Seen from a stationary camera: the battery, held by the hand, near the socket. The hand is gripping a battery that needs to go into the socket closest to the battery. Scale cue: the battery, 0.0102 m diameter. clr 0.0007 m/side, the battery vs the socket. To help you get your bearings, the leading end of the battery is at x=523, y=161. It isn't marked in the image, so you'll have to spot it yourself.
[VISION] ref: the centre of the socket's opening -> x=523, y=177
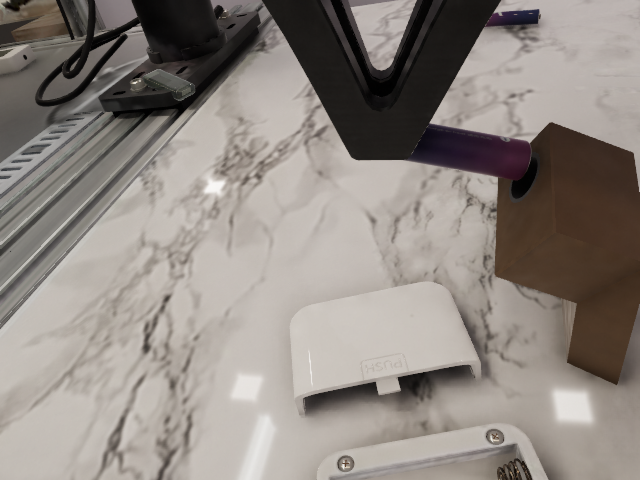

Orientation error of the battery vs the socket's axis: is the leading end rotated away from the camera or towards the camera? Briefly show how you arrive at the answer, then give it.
If it were straight, the battery would be seen about 66° from end-on
It's seen about 69° from end-on
Its back end leans 69 - 66 = 3° away from the camera, so its leading end points towards the camera
Answer: Towards
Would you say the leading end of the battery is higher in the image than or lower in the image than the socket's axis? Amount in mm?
Higher, 3.9 mm
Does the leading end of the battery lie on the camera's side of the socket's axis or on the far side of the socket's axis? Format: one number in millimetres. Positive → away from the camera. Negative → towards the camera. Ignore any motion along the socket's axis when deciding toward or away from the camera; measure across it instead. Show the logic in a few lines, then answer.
Leading end at x=523, y=161, socket at x=523, y=177
Gap along the axis ≈ 3.2 mm
Pushed straight in, it lands at x=535, y=165
Its miss has a component of 5.0 px towards the camera
Scale that way ≈ 1.71 px/mm
Offset = 5.0 / 1.71 = 2.9 mm
Answer: -2.9
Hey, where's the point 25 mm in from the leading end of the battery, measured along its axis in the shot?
x=427, y=143
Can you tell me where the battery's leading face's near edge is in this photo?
x=531, y=163
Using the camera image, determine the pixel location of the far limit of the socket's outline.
x=515, y=174
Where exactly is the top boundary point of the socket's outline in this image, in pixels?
x=533, y=156
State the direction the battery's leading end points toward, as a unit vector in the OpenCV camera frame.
[0.98, 0.17, 0.02]
